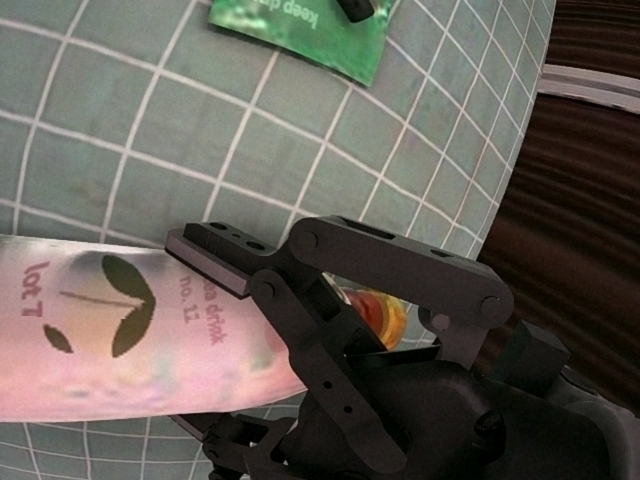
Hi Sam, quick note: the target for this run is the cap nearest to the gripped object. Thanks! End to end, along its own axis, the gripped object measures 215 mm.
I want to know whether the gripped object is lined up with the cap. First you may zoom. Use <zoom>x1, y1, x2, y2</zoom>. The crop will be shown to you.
<zoom>170, 160, 490, 480</zoom>
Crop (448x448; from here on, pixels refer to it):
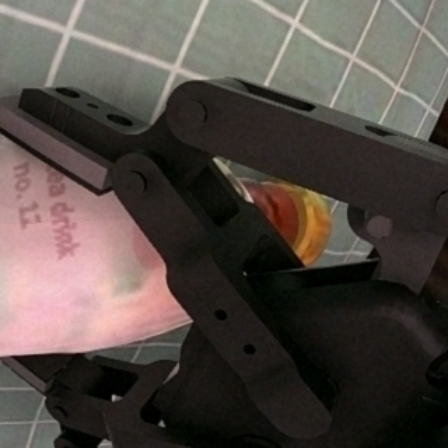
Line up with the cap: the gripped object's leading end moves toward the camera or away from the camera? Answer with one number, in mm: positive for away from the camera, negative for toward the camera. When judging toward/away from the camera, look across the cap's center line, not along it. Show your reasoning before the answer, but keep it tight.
Leading end at (266, 222), cap at (274, 223)
Gap along the axis ≈ 5.8 mm
Pushed straight in, it lands at (274, 223)
Its miss has a component of 0.6 px toward the camera
Scale that way ≈ 1.72 px/mm
Offset = 0.6 / 1.72 = 0.3 mm
Answer: 0.3
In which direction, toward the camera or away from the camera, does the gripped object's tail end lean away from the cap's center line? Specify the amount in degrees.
toward, 5°
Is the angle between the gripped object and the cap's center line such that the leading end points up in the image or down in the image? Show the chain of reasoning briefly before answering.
Leading end at (266, 222)
50 mm back along its center line: (176, 232)
If it were straight, that would be at (174, 201)
The difference has a component of 29.7 px down in the image
At about 2.8 px/mm, that's 29.7 / 2.8 = 10.6 mm
Its tail end leans asin(10.6 / 50) = 12° that way, so its leading end points up in the image
Answer: up
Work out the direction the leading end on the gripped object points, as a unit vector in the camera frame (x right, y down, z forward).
[0.71, 0.10, 0.69]
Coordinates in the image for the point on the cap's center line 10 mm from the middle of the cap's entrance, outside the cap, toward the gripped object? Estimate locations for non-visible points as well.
(259, 220)
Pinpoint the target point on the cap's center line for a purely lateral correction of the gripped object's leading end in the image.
(265, 221)
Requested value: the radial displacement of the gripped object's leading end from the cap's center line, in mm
0.3 mm
